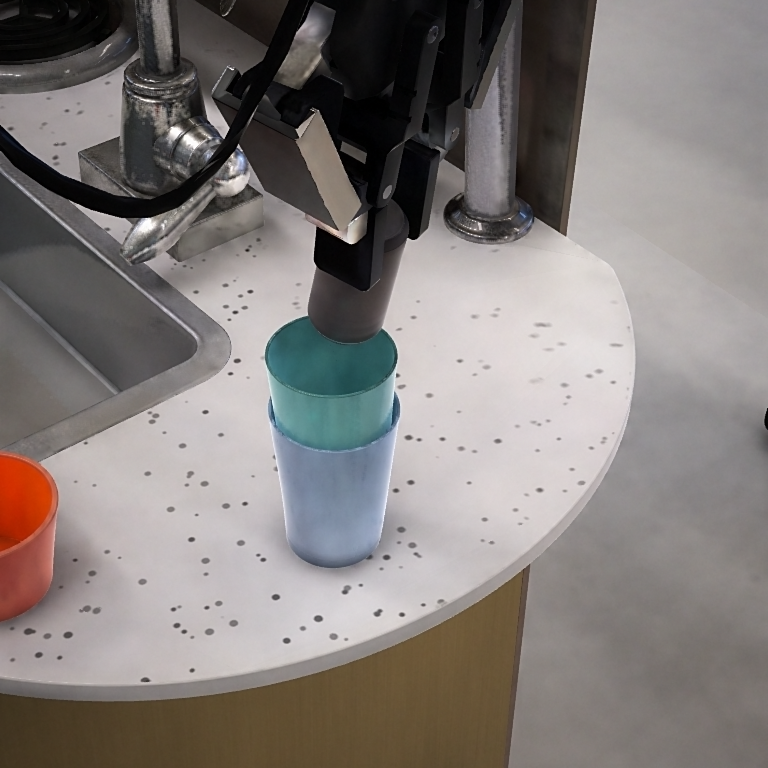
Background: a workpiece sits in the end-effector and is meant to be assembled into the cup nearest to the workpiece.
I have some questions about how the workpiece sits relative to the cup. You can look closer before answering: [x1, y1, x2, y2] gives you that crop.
[200, 160, 470, 430]
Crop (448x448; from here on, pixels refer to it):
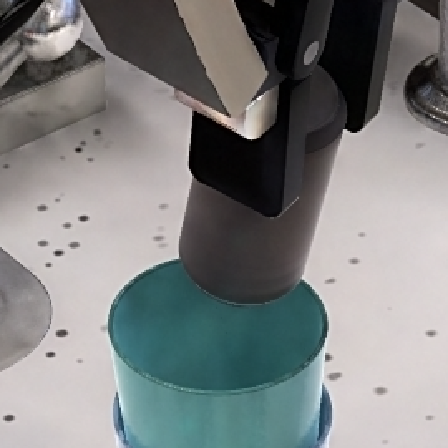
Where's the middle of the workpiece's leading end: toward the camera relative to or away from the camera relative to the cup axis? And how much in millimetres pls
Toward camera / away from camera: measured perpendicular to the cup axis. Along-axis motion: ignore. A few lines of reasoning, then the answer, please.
Leading end at [239, 265], cup at [218, 322]
Gap along the axis ≈ 9.5 mm
Pushed straight in, it lands at [239, 299]
Its miss has a component of 22.6 px away from the camera
Scale that way ≈ 2.88 px/mm
Offset = 22.6 / 2.88 = 7.8 mm
=> Away, 7.8 mm
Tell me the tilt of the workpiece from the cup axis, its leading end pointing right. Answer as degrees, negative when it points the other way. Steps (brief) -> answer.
Leading end at [239, 265]
10 mm back along its center line: [247, 235]
If it were straight, that would be at [239, 228]
The difference has a component of 7.5 px right
At about 4.69 px/mm, that's 7.5 / 4.69 = 1.6 mm
Its top leans asin(1.6 / 10) = 9° that way, so its leading end points left
=> -9
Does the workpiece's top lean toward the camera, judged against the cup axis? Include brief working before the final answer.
Leading end at [239, 265]
10 mm back along its center line: [247, 235]
If it were straight, that would be at [239, 228]
The difference has a component of 5.6 px toward the camera
At about 2.82 px/mm, that's 5.6 / 2.82 = 2.0 mm
Its top leans asin(2.0 / 10) = 12° that way, so its leading end points away from the camera
=> Yes
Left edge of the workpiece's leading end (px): [182, 259]
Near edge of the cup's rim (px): [218, 390]
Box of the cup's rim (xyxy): [114, 258, 322, 390]
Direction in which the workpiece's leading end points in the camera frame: [-0.18, 0.62, 0.77]
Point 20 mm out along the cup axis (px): [217, 248]
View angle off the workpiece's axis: 42°
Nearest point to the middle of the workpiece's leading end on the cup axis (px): [218, 287]
